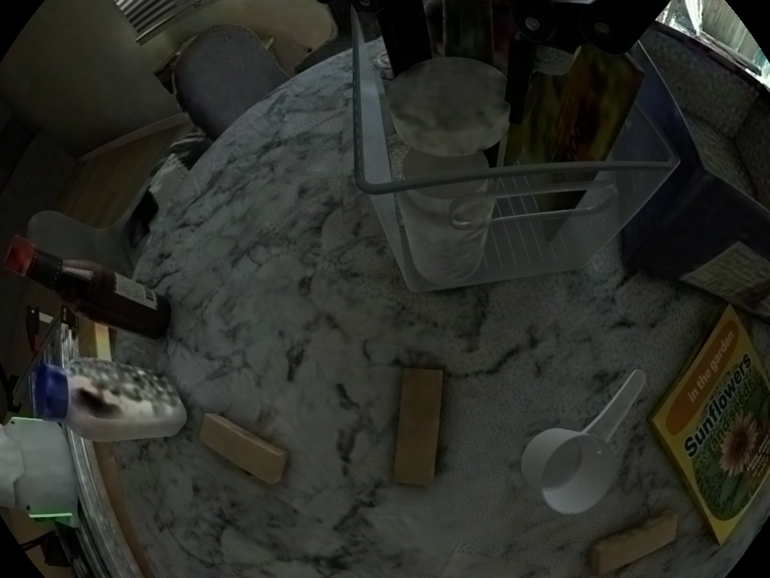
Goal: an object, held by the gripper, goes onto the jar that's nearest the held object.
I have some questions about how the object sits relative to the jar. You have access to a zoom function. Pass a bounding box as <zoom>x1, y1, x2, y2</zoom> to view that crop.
<zoom>380, 50, 570, 240</zoom>
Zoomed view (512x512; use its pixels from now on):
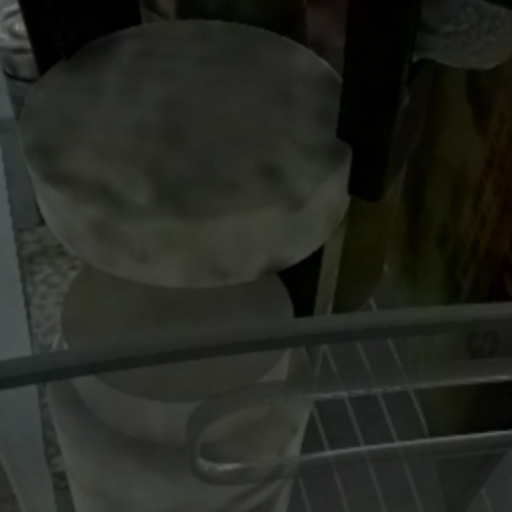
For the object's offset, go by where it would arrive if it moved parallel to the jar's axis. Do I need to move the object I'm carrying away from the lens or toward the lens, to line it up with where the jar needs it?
I need to move it toward the lens.
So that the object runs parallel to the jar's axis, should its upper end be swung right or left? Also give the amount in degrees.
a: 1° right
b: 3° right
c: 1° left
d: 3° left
b
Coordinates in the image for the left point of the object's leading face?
(38, 183)
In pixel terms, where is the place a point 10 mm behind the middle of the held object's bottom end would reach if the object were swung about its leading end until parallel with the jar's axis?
(190, 119)
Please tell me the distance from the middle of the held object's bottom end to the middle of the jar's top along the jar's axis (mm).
28.9
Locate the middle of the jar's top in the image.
(176, 309)
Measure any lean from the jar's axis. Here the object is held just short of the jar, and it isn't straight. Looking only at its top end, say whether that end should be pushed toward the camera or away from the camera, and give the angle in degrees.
Away from the camera, 5°
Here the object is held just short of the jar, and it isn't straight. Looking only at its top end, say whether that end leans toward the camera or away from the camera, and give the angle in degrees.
Toward the camera, 5°
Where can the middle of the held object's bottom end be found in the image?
(192, 172)
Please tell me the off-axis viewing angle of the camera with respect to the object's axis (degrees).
47
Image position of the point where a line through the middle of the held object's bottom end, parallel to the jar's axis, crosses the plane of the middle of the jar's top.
(195, 300)
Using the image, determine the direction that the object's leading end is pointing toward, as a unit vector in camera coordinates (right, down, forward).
[0.24, 0.25, 0.94]
